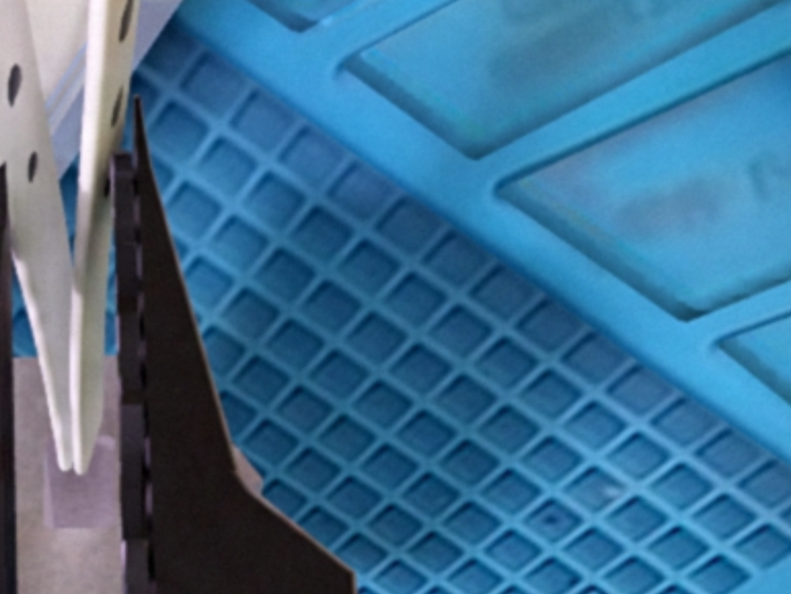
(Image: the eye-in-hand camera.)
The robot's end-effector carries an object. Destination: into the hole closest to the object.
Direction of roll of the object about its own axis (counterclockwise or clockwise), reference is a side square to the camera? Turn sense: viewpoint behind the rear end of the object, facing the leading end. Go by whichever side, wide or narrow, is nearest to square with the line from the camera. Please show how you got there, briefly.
Across its leading end, its midline runs from (67, 437) to (95, 444)
Square to the camera, that would run from (66, 441) to (95, 440)
So it's rolled about 18° clockwise
So: clockwise
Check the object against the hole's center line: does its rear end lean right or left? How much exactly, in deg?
0 deg
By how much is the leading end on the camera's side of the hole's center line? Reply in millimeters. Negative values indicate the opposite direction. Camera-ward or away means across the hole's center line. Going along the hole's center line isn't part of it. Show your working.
Leading end at (81, 441), hole at (79, 481)
Gap along the axis ≈ 2.7 mm
Pushed straight in, it lands at (82, 454)
Its miss has a component of 26.1 px away from the camera
Scale that way ≈ 8.19 px/mm
Offset = 26.1 / 8.19 = 3.2 mm
So: -3.2
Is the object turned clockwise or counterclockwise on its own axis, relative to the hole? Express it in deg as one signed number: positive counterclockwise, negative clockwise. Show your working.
Across its leading end, its midline runs from (67, 437) to (95, 444)
Matched to the hole, that would run from (66, 441) to (95, 440)
So it's rolled about 15° clockwise
So: -15
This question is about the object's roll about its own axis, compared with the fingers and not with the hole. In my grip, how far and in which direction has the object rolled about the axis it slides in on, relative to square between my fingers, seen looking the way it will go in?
16° clockwise
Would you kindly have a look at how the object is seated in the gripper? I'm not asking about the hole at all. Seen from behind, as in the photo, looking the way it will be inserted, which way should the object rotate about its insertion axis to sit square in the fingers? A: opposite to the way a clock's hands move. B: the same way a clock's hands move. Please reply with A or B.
A
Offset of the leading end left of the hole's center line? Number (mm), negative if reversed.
-0.4
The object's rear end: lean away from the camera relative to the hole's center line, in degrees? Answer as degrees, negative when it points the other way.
-4
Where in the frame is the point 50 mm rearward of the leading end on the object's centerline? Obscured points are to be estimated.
(58, 90)
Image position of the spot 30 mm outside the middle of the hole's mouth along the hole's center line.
(66, 298)
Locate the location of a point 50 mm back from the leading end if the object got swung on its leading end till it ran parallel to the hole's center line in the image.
(55, 52)
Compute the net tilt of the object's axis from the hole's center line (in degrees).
4 deg
